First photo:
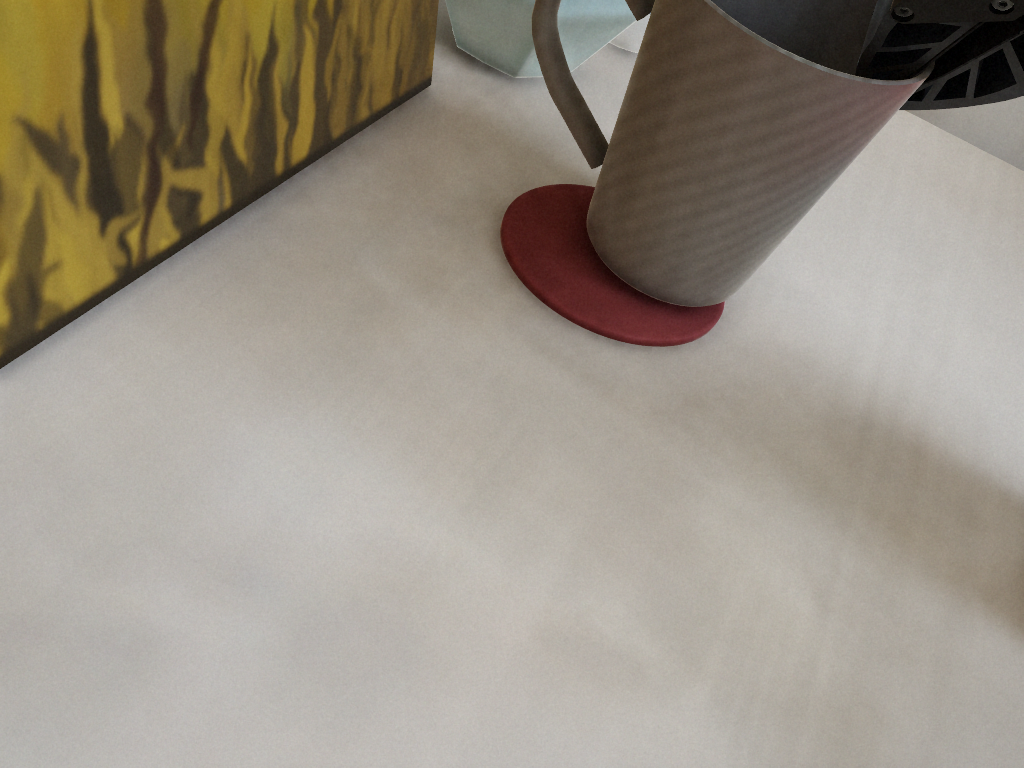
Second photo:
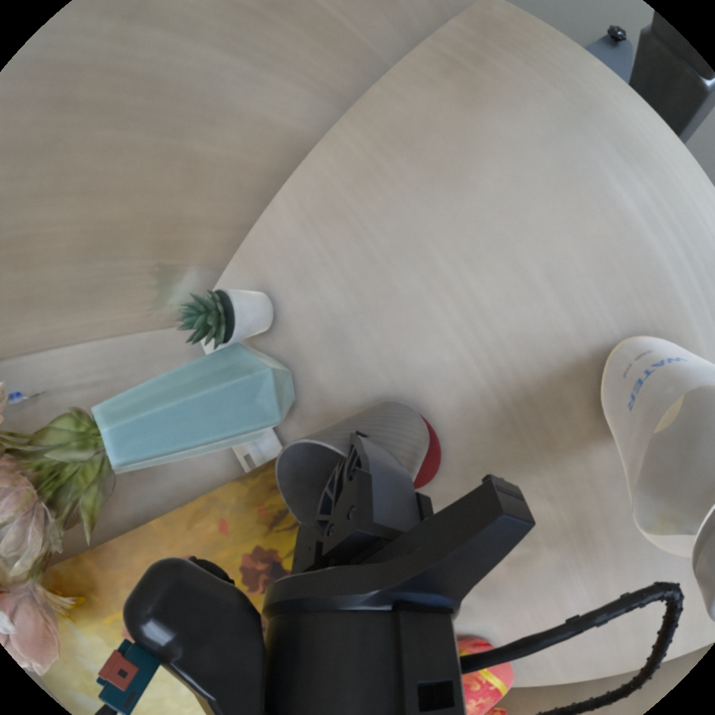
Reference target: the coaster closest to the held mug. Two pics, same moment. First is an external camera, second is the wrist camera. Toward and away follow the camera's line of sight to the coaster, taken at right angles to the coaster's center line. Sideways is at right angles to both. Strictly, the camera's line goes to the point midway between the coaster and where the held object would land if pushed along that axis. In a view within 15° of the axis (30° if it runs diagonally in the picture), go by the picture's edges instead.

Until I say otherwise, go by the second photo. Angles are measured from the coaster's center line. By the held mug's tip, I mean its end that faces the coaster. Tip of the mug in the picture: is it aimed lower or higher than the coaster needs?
higher
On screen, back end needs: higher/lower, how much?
Higher, 3°
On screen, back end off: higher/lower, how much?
Lower, 3°
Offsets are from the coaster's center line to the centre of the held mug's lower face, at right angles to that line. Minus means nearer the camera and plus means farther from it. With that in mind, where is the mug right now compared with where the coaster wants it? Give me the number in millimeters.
-16 mm
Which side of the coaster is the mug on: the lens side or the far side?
the lens side
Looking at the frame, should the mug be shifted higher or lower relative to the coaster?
Lower
